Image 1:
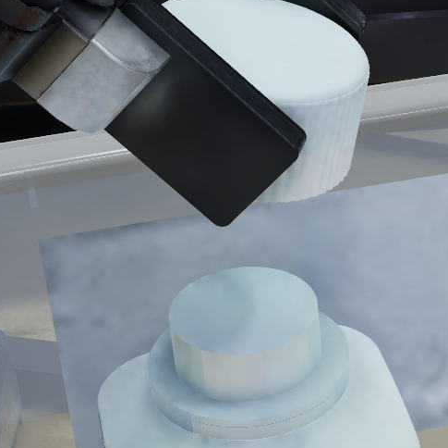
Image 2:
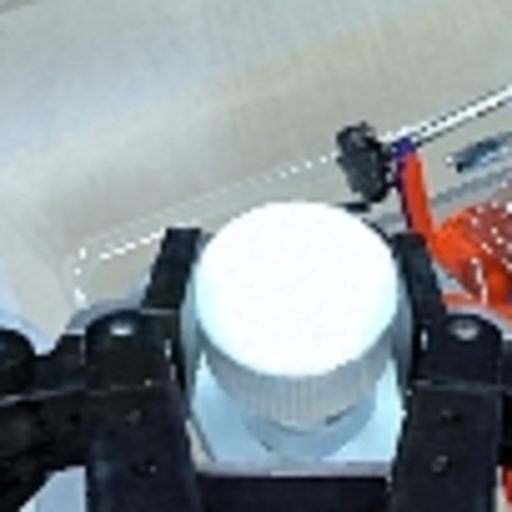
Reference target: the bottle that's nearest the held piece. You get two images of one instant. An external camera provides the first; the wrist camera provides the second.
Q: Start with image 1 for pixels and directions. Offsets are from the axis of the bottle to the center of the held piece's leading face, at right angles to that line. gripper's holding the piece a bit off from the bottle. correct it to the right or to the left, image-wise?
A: to the left

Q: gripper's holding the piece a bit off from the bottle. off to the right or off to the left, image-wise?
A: to the right

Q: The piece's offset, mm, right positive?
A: 2.6 mm

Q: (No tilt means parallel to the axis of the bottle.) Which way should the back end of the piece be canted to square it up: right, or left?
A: It should be canted left.

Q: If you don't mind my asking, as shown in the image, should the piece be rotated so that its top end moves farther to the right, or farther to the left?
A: Its top end should move 15° farther to the left.

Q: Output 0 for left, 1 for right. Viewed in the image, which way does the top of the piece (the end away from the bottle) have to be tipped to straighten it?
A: 0

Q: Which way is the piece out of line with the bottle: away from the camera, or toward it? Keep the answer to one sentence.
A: It is out of line away from the camera.

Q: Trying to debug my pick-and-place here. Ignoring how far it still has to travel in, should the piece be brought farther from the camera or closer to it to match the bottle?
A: Closer

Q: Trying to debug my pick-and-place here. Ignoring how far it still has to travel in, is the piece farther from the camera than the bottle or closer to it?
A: Farther
